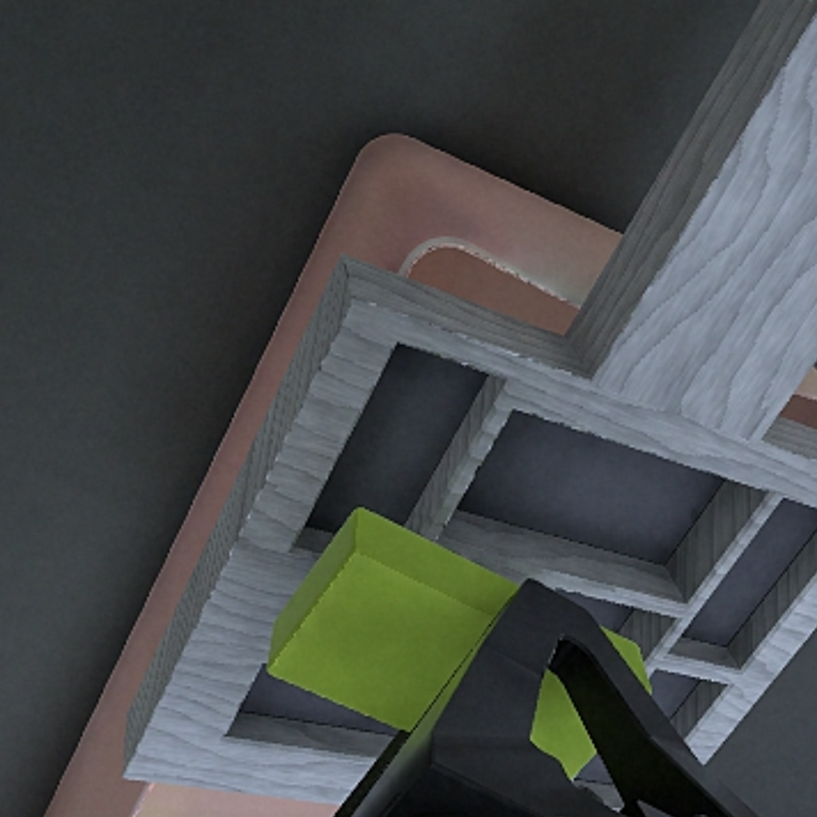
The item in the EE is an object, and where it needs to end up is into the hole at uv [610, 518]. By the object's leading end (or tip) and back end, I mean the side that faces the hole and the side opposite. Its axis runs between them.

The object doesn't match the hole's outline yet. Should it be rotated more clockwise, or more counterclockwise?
It should be rotated more counterclockwise.

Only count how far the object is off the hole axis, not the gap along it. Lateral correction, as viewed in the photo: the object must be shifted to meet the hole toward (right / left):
Right

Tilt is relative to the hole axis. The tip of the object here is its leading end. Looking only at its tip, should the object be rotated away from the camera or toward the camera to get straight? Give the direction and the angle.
Toward the camera, 7°

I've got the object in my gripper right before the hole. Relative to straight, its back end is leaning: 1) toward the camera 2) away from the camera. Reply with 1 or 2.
1

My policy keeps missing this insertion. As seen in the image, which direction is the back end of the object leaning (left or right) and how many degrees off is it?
Left, 7 degrees

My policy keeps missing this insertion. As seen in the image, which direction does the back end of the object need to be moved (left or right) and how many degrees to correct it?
Right, 7 degrees

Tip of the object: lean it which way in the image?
Left
